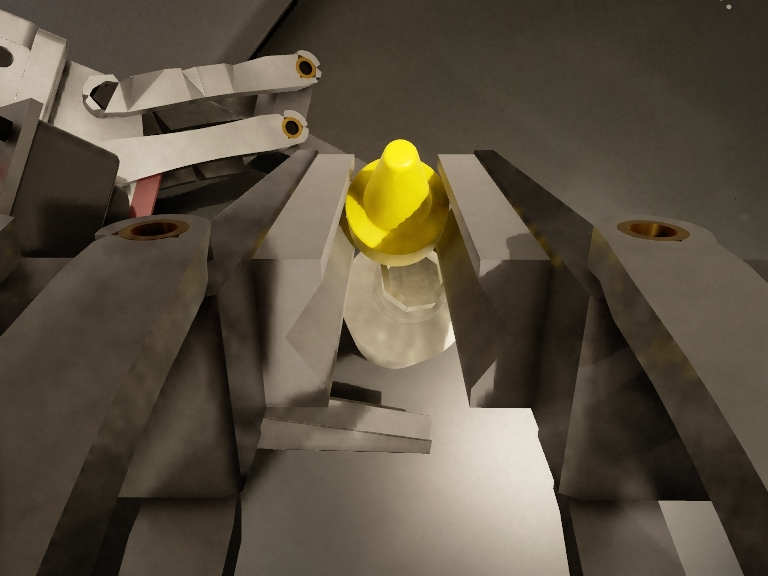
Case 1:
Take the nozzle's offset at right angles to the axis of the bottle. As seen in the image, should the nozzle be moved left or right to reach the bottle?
Right

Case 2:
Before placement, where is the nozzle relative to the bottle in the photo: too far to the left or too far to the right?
It's too far to the left.

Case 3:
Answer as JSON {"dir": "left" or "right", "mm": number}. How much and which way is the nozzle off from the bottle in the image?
{"dir": "left", "mm": 4.2}

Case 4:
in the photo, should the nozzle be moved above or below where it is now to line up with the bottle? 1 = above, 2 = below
2

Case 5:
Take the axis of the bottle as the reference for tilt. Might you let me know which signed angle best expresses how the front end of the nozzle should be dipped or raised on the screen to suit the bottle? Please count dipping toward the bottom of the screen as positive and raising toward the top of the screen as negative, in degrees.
-2°

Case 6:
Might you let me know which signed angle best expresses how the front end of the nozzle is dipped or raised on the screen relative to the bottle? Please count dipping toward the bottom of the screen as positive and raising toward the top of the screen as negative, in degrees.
+2°

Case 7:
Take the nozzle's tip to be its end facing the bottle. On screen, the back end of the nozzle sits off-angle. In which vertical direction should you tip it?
Down
